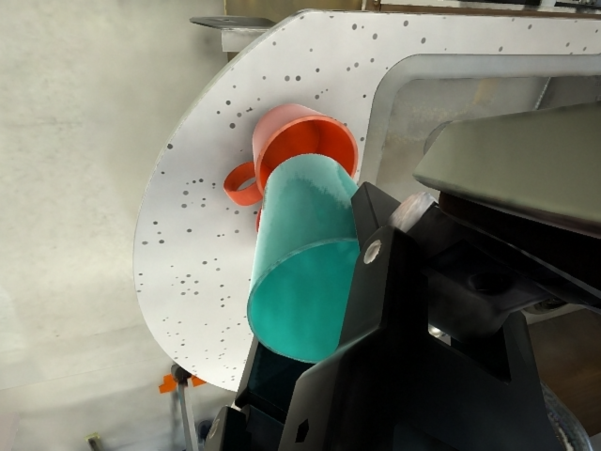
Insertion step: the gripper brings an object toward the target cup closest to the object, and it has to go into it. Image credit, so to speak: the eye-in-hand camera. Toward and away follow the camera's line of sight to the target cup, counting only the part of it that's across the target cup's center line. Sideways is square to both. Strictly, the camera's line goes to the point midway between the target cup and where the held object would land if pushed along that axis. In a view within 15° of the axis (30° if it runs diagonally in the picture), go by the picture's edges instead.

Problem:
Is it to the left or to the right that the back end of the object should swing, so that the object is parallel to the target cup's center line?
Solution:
right

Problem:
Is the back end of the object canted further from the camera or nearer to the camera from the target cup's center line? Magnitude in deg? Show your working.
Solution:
Leading end at (307, 193)
50 mm back along its center line: (327, 272)
If it were straight, that would be at (359, 273)
The difference has a component of 15.2 px nearer to the camera
At about 2.05 px/mm, that's 15.2 / 2.05 = 7.4 mm
Its back end leans asin(7.4 / 50) = 9° that way, so its leading end points further from the camera
Answer: 9° nearer

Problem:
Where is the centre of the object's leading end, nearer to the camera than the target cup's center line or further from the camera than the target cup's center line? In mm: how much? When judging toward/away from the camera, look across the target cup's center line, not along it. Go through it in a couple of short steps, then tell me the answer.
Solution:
Leading end at (307, 193), target cup at (309, 169)
Gap along the axis ≈ 39.2 mm
Pushed straight in, it lands at (282, 154)
Its miss has a component of 27.7 px nearer to the camera
Scale that way ≈ 1.64 px/mm
Offset = 27.7 / 1.64 = 16.9 mm
Answer: 16.9 mm nearer
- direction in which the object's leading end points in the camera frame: [-0.11, -0.56, 0.82]
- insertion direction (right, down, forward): [-0.31, -0.58, 0.76]
